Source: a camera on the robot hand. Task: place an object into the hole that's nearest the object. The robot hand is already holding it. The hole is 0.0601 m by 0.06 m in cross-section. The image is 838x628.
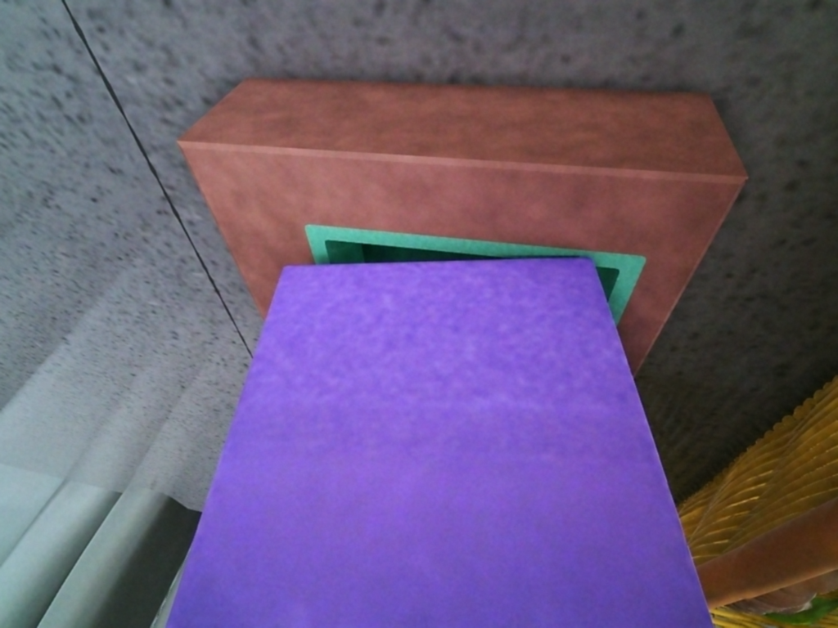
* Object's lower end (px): (438, 350)
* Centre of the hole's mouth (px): (460, 343)
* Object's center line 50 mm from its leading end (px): (439, 592)
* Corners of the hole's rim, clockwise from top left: (322, 239), (621, 268), (561, 420), (363, 388)
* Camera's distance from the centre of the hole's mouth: 11.3 cm
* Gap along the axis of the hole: 5.3 mm
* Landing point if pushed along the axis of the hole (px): (442, 333)
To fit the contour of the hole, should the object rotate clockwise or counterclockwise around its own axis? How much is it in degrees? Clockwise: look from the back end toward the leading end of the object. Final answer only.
Clockwise, 1°
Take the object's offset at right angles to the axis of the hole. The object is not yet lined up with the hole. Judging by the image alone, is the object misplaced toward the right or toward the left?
Toward the left
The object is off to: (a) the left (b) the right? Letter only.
a
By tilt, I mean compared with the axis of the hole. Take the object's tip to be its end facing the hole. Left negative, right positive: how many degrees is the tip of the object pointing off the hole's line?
-10°
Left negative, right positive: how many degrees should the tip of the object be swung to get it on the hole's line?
10°
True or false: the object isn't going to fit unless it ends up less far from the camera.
False
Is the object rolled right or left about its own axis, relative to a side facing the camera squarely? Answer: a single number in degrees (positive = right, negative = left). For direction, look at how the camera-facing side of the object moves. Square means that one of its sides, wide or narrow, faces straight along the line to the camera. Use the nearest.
-2
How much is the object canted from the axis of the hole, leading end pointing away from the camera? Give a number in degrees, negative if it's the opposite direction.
1
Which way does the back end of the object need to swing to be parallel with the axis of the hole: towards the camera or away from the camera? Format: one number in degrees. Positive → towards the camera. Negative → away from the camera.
-1
